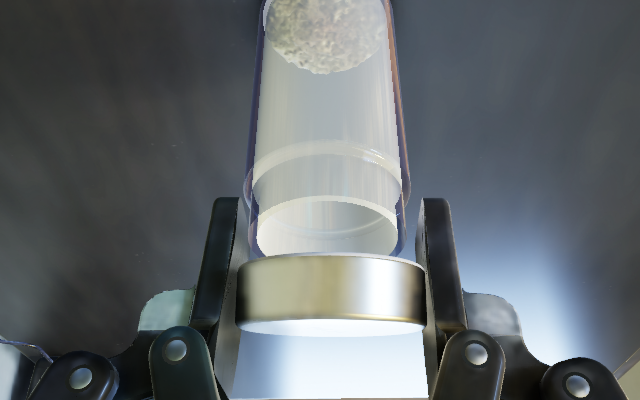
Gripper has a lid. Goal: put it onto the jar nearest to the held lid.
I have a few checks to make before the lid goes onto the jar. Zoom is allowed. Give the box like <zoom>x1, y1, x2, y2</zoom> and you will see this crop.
<zoom>190, 70, 470, 350</zoom>
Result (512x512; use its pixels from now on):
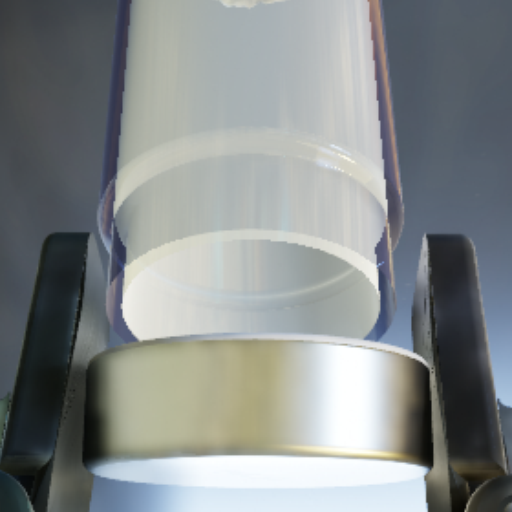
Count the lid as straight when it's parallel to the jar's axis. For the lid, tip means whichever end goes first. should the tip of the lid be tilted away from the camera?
yes
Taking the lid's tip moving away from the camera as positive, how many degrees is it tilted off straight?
-17.4°
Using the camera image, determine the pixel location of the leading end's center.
(257, 368)
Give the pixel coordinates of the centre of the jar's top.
(250, 240)
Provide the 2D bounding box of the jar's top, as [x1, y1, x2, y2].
[104, 145, 400, 315]
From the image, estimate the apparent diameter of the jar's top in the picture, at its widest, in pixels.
296 px
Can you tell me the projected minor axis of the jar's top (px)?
168 px
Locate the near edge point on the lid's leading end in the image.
(257, 331)
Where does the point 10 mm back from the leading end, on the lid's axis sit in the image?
(257, 444)
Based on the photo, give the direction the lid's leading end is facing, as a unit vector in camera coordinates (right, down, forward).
[0.01, -0.95, 0.30]
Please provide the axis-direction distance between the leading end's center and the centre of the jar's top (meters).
0.021 m
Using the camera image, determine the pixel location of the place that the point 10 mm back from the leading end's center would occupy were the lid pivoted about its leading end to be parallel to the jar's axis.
(258, 438)
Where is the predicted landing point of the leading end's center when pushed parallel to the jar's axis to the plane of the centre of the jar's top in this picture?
(256, 238)
